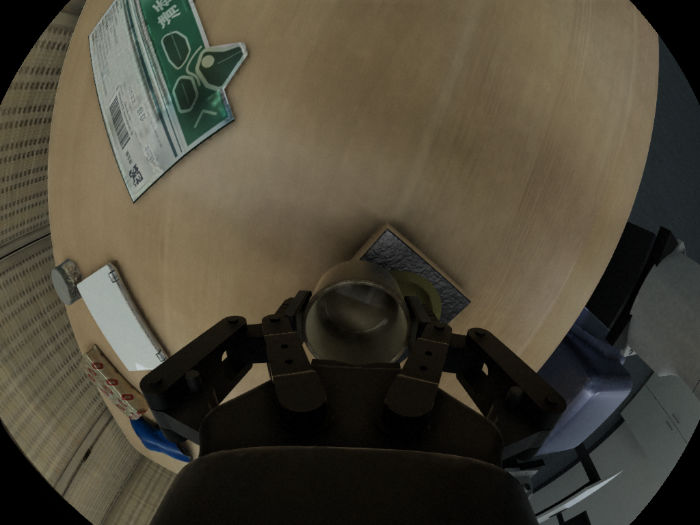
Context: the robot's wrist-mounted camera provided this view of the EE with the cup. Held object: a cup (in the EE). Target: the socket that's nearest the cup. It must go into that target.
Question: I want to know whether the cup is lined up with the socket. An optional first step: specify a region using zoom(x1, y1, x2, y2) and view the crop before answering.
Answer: zoom(240, 140, 490, 390)
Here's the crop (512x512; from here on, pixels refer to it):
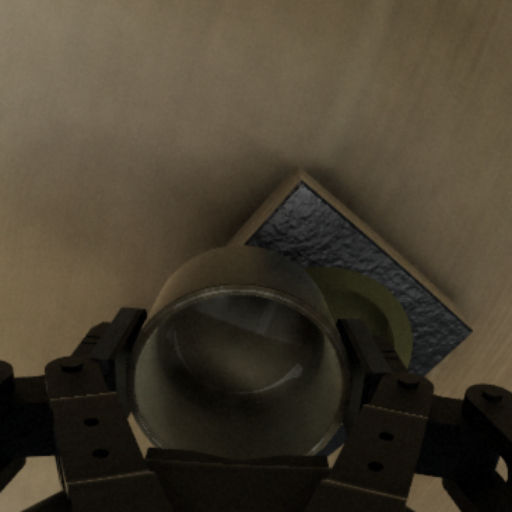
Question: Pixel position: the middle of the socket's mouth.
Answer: (316, 356)
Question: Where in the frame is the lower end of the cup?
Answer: (240, 330)
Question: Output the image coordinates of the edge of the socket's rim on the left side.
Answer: (237, 362)
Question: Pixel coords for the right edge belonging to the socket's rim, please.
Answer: (394, 348)
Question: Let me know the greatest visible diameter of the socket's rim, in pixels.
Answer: 158
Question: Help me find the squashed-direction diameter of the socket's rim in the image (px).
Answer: 129
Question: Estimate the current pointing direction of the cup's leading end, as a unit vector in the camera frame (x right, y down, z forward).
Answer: [0.04, -0.26, 0.96]
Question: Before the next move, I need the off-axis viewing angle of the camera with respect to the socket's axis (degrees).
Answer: 35
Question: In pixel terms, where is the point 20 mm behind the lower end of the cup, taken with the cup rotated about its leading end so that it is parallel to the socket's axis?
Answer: (239, 367)
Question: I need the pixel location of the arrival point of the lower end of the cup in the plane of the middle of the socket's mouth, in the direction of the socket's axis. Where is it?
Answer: (242, 299)
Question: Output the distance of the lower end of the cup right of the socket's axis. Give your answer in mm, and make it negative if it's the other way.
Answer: -24.8
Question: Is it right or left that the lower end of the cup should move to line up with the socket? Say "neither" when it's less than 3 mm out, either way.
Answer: right
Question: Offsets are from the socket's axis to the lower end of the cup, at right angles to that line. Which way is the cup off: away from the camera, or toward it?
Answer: toward
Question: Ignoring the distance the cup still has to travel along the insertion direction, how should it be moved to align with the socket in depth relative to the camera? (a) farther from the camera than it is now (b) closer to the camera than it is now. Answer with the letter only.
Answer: a
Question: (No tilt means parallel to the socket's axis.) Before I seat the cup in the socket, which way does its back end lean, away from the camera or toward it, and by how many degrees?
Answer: Toward the camera, by 7 degrees.
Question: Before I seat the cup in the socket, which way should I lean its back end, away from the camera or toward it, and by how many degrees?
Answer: Away from the camera, by 7 degrees.
